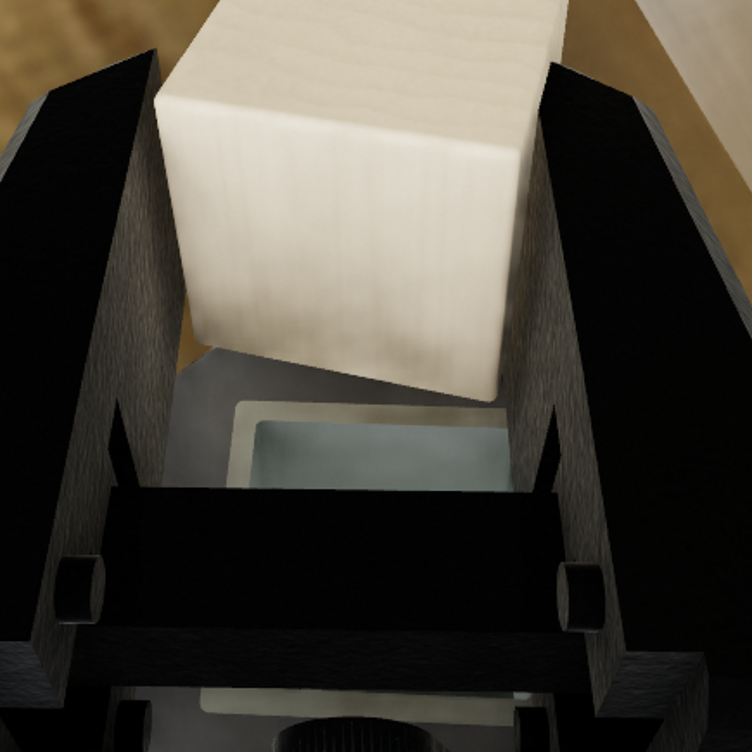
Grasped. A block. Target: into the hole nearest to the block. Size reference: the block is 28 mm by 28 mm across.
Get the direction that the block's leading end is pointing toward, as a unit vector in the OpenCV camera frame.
[0.03, 0.73, 0.68]

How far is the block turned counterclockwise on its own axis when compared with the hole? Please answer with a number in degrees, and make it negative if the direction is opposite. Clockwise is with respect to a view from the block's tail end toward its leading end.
-13.0

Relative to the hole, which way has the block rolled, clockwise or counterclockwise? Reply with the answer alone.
clockwise

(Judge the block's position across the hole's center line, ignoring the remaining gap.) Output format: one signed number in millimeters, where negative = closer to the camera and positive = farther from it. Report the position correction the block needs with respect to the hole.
-17.7

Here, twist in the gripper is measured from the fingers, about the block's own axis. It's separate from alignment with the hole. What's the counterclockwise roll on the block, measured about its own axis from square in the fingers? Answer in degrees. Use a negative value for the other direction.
-15.2

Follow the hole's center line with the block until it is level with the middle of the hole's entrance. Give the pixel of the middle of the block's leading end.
[378, 402]

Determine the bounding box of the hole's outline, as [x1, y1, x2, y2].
[227, 420, 533, 699]

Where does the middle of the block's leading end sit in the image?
[379, 269]

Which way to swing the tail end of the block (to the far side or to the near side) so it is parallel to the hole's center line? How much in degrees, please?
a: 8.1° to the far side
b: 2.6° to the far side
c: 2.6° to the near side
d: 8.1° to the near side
d

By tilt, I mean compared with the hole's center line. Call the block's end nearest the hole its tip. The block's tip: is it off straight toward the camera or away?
Toward, by 8.1°.

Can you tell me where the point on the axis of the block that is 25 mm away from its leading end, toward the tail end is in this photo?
[377, 53]

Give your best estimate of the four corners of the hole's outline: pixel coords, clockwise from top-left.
[256, 420], [518, 428], [533, 699], [227, 686]

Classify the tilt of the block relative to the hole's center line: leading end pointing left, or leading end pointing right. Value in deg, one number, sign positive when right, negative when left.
0.6

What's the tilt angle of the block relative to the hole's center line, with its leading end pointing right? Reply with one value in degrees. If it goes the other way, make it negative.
0.6

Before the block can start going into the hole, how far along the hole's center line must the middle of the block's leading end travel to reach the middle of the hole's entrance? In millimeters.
25.2 mm

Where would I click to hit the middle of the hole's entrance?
[383, 548]

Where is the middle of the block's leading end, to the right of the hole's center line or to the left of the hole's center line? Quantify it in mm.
left, 0.7 mm

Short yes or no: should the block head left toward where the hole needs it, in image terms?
No

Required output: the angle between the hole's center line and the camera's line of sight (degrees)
23.8°

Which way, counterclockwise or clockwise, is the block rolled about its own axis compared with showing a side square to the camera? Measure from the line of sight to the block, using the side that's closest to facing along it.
clockwise
